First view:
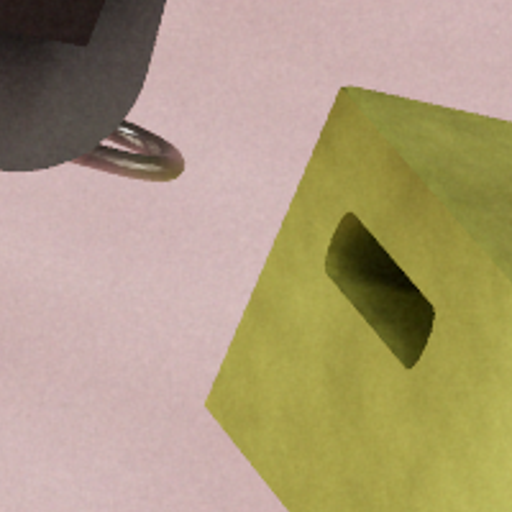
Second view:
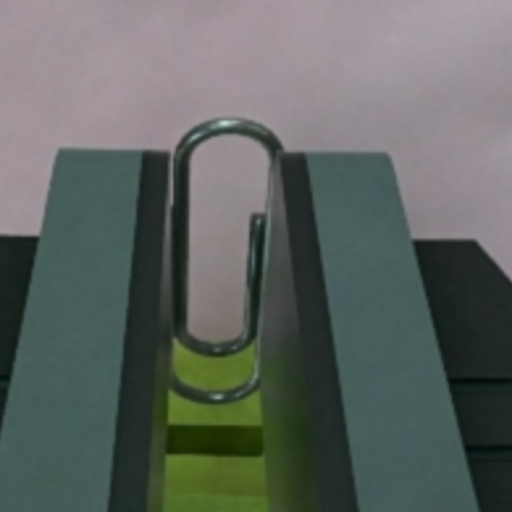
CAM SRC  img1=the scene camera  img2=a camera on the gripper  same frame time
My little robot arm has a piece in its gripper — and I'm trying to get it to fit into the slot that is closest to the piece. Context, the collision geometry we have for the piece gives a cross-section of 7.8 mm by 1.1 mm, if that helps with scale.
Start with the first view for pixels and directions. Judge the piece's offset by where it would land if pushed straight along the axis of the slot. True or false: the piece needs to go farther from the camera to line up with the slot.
False
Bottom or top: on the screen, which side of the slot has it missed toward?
top
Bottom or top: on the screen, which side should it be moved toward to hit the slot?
bottom
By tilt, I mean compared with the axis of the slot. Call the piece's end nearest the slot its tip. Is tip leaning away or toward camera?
toward
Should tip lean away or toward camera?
away
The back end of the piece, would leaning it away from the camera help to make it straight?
No
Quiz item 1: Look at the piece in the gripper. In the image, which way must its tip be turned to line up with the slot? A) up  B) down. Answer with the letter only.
A
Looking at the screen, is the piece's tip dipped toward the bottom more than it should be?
Yes
